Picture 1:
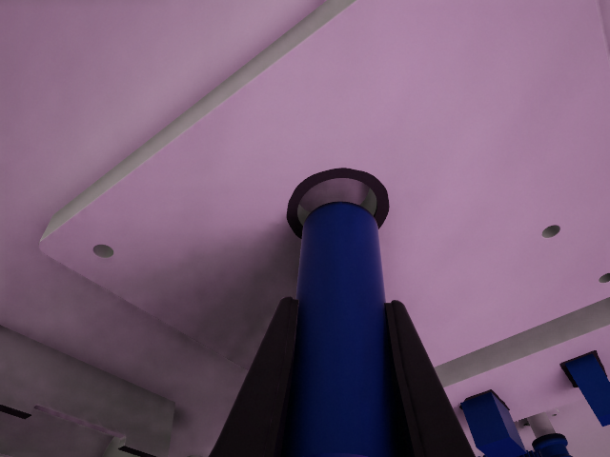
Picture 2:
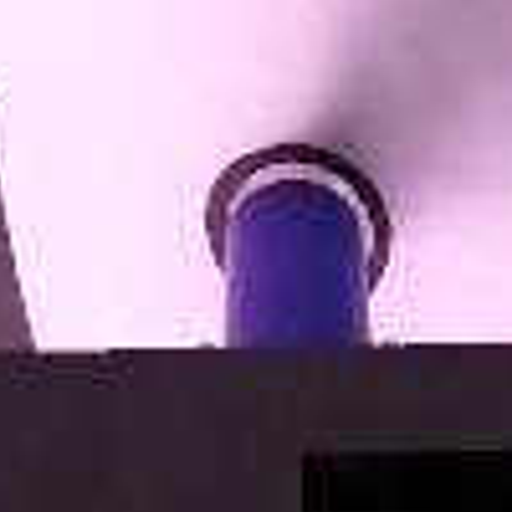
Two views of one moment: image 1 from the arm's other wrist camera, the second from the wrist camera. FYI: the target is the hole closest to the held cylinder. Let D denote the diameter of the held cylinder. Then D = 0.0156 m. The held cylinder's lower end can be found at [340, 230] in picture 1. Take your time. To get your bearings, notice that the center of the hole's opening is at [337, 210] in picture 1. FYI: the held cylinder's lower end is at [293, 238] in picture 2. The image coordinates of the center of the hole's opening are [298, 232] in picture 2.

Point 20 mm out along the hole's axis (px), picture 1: [353, 282]
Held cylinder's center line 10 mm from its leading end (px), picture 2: [295, 300]
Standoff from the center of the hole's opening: 4 mm
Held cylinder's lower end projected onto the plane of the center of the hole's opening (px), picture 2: [298, 217]
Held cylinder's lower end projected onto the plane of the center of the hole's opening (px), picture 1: [337, 217]

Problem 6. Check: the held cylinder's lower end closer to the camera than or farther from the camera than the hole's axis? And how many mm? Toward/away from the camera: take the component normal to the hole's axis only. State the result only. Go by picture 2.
2 mm closer

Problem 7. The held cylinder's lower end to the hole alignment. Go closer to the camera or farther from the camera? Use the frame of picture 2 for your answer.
Farther

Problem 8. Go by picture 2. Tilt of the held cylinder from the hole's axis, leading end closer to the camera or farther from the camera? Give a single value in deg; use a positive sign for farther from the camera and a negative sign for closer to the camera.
-1.5

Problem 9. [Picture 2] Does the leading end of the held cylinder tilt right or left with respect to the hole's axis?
Left

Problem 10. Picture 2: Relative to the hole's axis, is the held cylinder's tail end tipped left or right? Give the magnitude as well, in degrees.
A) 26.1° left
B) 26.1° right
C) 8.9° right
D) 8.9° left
C
